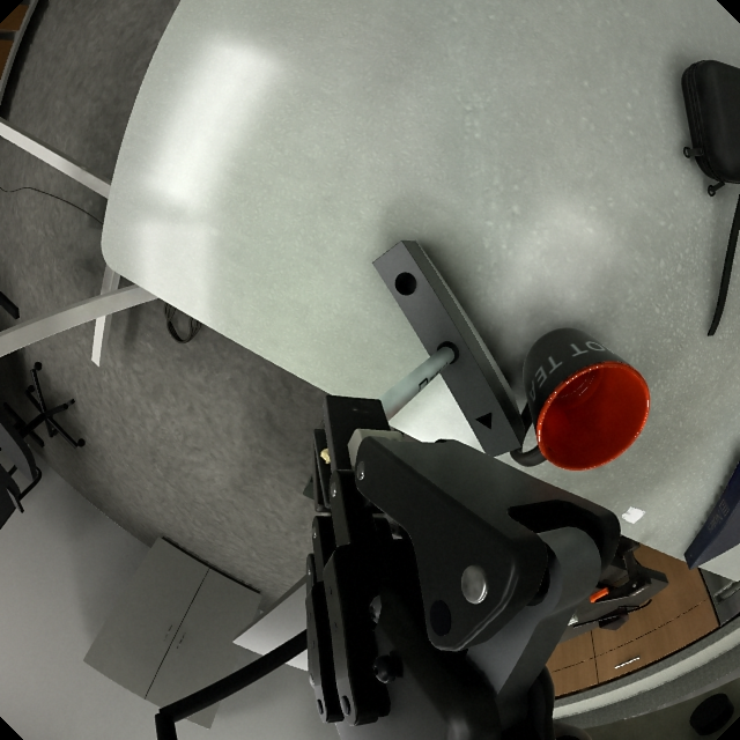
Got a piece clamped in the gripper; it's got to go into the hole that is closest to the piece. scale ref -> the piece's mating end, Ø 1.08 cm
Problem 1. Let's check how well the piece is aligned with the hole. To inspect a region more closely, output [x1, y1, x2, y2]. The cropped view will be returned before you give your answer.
[380, 290, 500, 410]
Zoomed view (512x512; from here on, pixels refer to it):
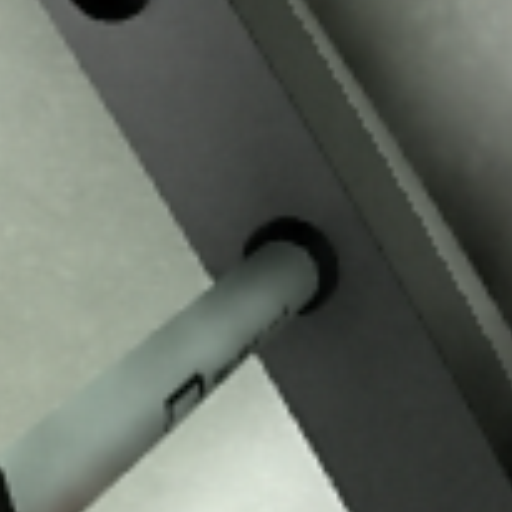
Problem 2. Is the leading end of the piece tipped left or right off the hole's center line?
Right
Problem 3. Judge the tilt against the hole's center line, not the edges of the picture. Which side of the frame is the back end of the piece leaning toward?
Left
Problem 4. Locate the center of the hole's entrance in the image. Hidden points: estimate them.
(289, 267)
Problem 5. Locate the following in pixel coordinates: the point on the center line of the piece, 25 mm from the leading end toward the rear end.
(227, 324)
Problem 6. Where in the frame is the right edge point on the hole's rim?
(339, 274)
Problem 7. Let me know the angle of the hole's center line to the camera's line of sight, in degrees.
22.2
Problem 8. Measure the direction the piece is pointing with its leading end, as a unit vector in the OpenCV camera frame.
[0.51, -0.32, 0.80]
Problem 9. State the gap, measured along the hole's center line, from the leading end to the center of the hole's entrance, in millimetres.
4.5
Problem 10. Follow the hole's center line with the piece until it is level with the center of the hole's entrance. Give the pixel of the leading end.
(293, 265)
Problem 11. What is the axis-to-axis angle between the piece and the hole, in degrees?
2.8
